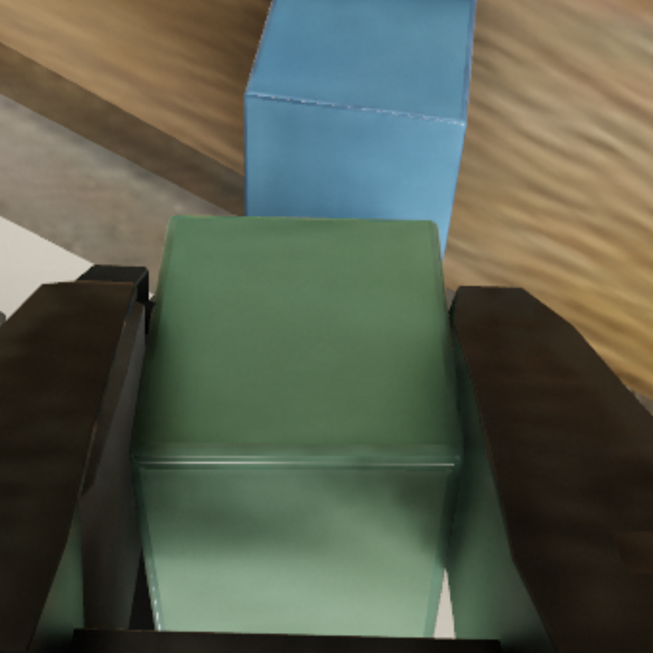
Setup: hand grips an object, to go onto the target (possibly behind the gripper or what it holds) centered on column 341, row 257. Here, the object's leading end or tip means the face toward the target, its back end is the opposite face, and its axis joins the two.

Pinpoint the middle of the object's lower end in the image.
[301, 384]
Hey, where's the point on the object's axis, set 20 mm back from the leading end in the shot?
[297, 535]
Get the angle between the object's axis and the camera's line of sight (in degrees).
54
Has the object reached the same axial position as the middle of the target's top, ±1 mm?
No
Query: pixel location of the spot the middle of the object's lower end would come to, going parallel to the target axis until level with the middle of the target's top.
[330, 245]
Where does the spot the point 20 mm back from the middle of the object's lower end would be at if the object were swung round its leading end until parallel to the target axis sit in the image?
[269, 537]
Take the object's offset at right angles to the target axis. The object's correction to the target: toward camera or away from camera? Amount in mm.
Away from camera, 2.2 mm.
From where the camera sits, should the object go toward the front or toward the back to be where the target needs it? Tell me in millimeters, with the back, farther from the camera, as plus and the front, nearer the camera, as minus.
+2.2 mm
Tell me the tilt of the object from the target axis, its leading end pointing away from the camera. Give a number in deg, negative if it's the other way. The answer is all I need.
4
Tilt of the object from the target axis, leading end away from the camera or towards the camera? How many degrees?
4 degrees away
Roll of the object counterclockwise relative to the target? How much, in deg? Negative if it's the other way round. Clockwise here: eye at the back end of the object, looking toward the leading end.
2
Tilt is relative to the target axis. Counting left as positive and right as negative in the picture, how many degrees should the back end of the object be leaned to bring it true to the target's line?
9°
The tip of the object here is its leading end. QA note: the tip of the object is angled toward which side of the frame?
Left
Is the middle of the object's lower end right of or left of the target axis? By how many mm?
1.9 mm left
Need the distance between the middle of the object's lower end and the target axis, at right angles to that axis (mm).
2.9
